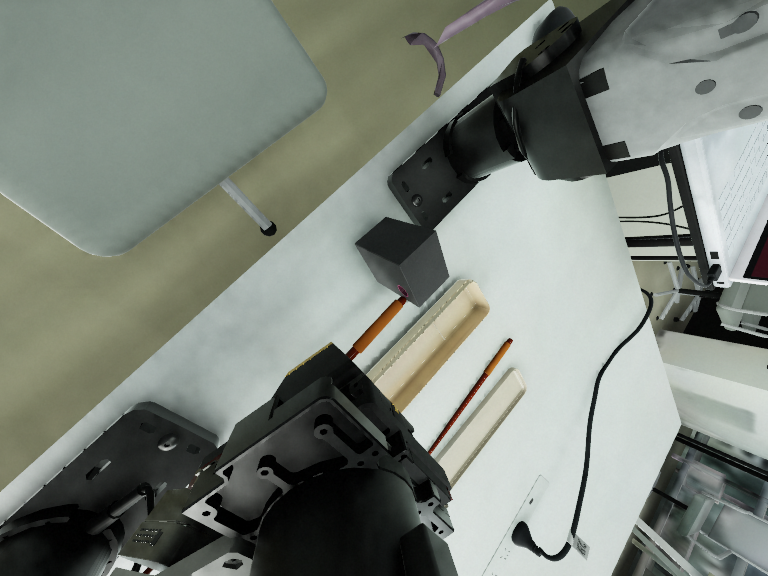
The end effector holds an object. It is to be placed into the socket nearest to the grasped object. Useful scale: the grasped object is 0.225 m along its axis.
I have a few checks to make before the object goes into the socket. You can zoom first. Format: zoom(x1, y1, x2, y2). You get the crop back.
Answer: zoom(340, 250, 440, 350)
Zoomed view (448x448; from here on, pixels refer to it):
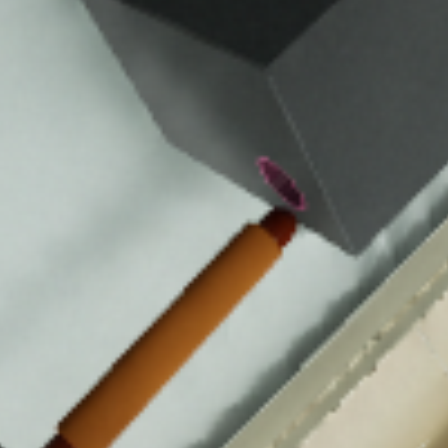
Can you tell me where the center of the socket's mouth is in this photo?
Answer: (281, 184)
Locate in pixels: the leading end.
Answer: (289, 214)
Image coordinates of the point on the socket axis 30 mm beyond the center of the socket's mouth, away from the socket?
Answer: (168, 295)
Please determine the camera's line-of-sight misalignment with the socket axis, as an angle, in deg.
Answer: 73
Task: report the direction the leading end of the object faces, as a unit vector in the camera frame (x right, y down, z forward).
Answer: [0.66, -0.65, 0.38]
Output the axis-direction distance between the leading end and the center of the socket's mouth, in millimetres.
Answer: 1
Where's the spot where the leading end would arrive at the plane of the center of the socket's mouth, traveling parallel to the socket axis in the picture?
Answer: (293, 211)
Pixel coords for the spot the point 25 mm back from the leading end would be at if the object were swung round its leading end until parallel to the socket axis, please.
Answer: (198, 305)
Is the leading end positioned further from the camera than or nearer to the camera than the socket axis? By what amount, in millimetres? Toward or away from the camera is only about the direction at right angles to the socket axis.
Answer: Hard to tell from this view: somewhere between 3 mm nearer and 10 mm further. A closer look or another angle would help.
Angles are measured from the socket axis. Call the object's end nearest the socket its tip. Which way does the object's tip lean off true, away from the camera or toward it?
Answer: Away
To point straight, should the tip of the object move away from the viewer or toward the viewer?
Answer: toward
